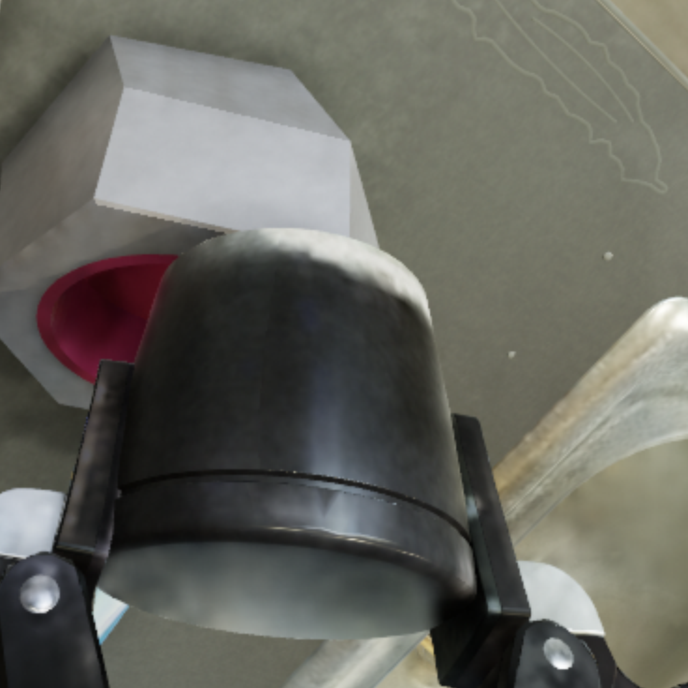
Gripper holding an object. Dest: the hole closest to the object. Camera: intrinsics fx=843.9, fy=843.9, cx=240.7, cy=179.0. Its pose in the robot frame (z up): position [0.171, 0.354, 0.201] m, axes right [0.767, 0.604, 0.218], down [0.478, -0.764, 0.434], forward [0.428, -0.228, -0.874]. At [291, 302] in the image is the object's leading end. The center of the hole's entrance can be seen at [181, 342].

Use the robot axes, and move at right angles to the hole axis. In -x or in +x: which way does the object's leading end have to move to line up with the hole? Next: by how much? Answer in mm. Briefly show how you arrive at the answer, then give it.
Move right ≈ -21.4 mm, along [0.81, 0.52, 0.27]
Move away from the camera ≈ 29.3 mm, along [0.58, -0.72, -0.38]
x: -21.4 × 0.81 + 29.3 × 0.58 = -0.3 mm
=> -x, 0.3 mm
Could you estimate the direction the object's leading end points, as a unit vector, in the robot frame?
[-0.02, 0.50, -0.86]
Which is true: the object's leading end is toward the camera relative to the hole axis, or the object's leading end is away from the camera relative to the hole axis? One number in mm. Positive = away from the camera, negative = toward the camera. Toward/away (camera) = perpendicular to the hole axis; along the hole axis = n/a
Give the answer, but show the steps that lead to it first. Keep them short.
Leading end at [291, 302], hole at [181, 342]
Gap along the axis ≈ 6.1 mm
Pushed straight in, it lands at [293, 276]
Its miss has a component of 77.8 px toward the camera
Scale that way ≈ 2.66 px/mm
Offset = 77.8 / 2.66 = 29.2 mm
=> -29.2
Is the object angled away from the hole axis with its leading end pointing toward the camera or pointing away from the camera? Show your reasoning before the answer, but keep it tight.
Leading end at [291, 302]
50 mm back along its center line: [271, 586]
If it were straight, that would be at [275, 582]
The difference has a component of 5.1 px away from the camera
At about 2.12 px/mm, that's 5.1 / 2.12 = 2.4 mm
Its tail end leans asin(2.4 / 50) = 3° that way, so its leading end points toward the camera
=> toward
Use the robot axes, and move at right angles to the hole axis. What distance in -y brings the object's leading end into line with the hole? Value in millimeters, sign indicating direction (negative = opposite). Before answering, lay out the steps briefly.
Move right ≈ -21.4 mm, along [0.81, 0.52, 0.27]
Move away from the camera ≈ 29.3 mm, along [0.58, -0.72, -0.38]
y: -21.4 × 0.52 + 29.3 × -0.72 = -32.2 mm
=> +32.2
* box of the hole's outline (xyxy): [50, 264, 312, 404]
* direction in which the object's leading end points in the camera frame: [0.10, -0.77, 0.63]
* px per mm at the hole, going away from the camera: 2.4
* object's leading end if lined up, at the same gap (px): [177, 367]
